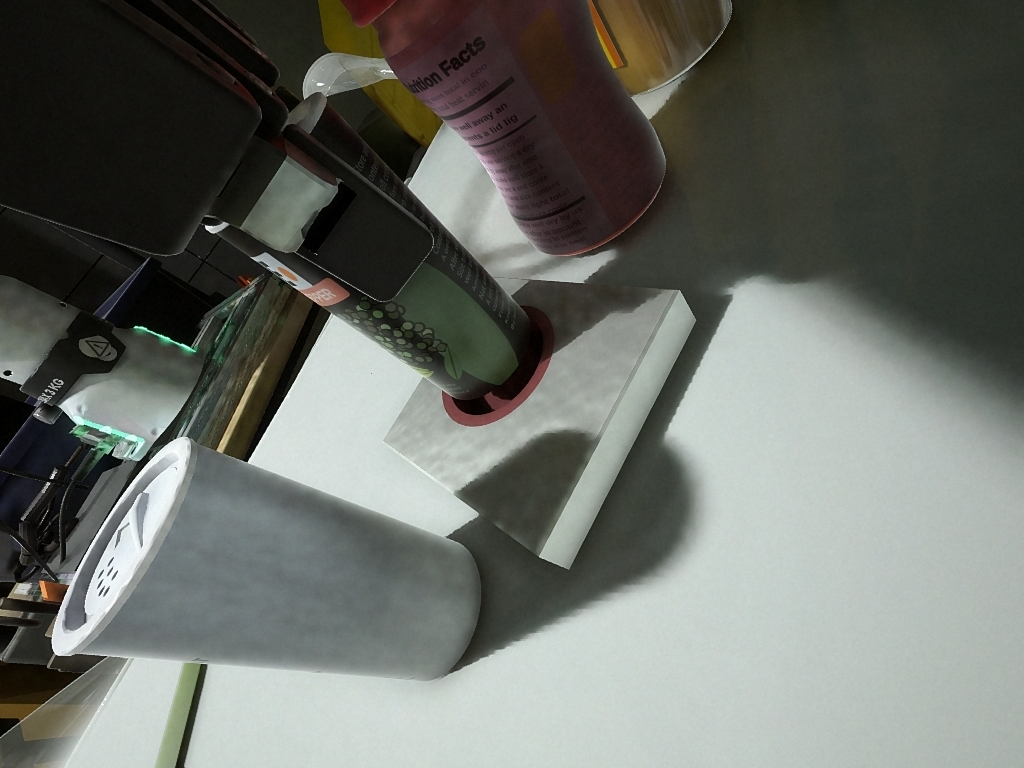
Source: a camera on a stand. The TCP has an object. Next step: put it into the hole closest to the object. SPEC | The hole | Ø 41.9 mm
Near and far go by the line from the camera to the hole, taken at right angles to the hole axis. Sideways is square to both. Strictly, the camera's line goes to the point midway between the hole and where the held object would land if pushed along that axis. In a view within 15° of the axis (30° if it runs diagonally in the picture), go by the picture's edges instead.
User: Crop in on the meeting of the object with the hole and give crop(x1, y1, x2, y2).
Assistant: crop(330, 230, 580, 480)
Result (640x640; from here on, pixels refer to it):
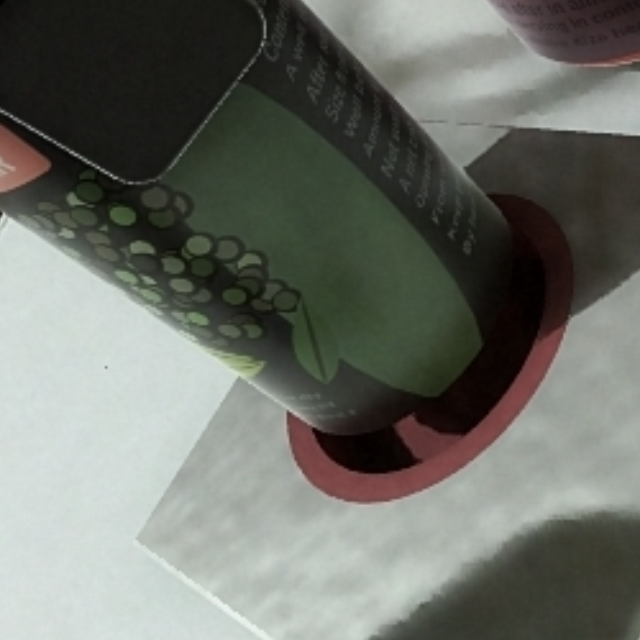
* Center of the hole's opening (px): (420, 340)
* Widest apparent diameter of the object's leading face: 287 px
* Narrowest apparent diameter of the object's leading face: 174 px
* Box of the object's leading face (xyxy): [286, 189, 514, 435]
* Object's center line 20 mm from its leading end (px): (302, 229)
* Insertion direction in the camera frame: [0.58, 0.48, 0.65]
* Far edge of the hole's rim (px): (357, 286)
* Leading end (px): (393, 307)
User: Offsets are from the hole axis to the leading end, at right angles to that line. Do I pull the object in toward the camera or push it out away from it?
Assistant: Pull it in toward the camera, 6.3 mm.
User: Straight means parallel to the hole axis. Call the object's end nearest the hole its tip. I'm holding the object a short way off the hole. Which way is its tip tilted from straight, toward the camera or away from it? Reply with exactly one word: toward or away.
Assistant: away
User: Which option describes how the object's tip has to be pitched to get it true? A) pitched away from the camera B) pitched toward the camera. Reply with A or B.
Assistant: B
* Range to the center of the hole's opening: 16.3 cm
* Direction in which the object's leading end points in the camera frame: [0.56, 0.47, 0.68]
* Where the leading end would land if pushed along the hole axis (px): (404, 317)
